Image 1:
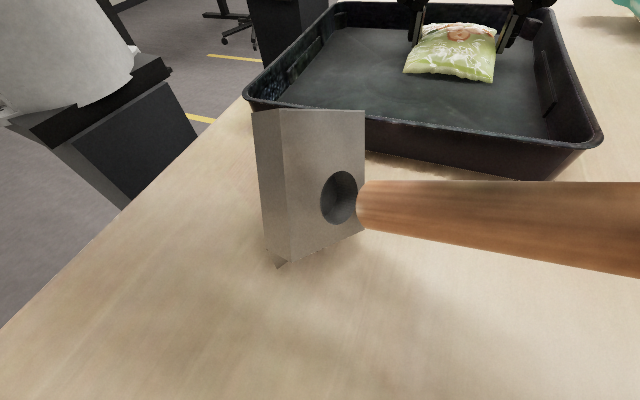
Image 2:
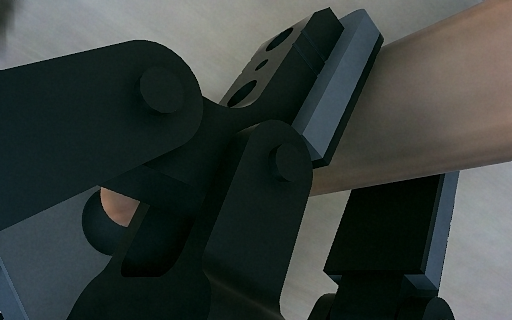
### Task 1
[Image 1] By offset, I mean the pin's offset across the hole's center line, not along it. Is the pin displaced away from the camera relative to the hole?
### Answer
Yes

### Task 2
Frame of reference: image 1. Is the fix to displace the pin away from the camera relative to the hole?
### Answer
No

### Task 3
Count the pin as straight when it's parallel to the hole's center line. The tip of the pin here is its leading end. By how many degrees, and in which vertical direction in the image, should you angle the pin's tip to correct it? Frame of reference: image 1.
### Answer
5.4° up
